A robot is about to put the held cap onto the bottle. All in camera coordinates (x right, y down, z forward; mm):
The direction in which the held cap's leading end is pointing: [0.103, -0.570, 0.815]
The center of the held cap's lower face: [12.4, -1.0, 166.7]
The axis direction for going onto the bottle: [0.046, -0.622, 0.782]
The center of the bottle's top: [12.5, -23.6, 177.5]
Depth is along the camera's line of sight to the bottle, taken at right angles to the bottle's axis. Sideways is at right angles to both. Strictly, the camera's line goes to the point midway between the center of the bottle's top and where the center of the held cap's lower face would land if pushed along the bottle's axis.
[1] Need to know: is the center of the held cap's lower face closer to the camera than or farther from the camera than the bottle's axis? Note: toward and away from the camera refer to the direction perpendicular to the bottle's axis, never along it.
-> farther
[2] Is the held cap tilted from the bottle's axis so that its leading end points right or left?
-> right
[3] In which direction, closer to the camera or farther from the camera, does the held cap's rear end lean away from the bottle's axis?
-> closer
